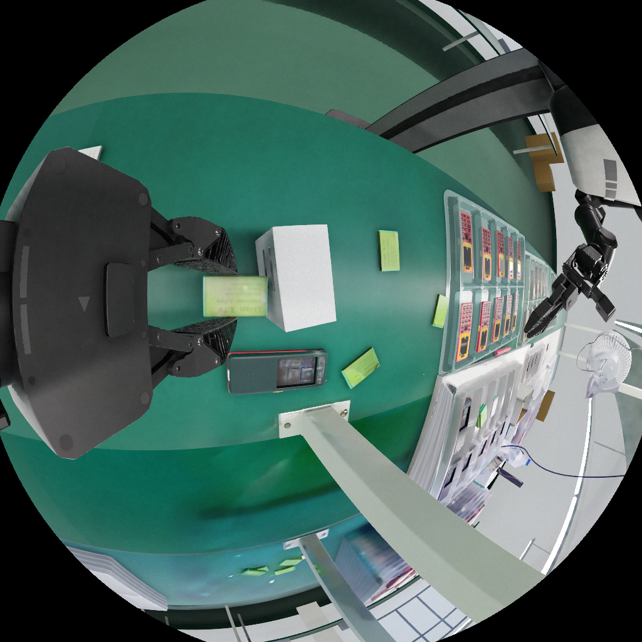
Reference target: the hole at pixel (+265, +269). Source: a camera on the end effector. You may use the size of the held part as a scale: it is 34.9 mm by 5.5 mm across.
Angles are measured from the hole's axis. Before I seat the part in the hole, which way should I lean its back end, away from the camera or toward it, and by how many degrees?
Toward the camera, by 7 degrees.
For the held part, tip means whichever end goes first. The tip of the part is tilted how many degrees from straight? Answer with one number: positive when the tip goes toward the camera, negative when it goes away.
+7°
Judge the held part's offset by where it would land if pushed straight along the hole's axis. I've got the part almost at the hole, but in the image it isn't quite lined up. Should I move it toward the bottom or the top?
top
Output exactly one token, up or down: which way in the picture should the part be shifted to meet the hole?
up
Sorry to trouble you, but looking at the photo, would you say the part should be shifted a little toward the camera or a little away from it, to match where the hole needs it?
away
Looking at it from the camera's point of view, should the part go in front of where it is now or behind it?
behind
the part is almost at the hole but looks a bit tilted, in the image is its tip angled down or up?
its tip is angled down.
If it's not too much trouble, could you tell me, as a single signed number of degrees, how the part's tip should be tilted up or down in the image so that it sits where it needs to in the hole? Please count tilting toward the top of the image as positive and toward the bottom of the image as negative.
+10°
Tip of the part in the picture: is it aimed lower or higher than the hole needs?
lower
